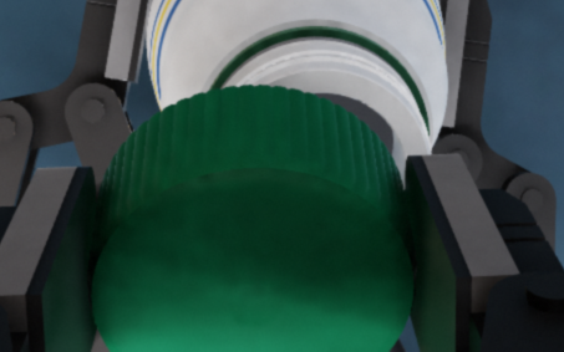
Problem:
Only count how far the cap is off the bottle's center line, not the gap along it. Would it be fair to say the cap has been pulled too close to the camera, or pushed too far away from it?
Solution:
pulled

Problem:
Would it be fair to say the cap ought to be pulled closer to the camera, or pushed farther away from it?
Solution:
pushed

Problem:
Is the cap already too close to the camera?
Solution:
Yes

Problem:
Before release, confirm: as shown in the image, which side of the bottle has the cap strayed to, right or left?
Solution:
Left

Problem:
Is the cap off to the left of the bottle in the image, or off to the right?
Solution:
It's off to the left.

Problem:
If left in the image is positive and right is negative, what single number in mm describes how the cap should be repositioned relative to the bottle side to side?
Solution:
-10.2 mm

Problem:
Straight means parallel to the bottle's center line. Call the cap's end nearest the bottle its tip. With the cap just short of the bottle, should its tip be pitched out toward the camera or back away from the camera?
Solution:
Back away from the camera

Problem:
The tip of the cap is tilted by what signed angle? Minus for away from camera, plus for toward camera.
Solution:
+15°
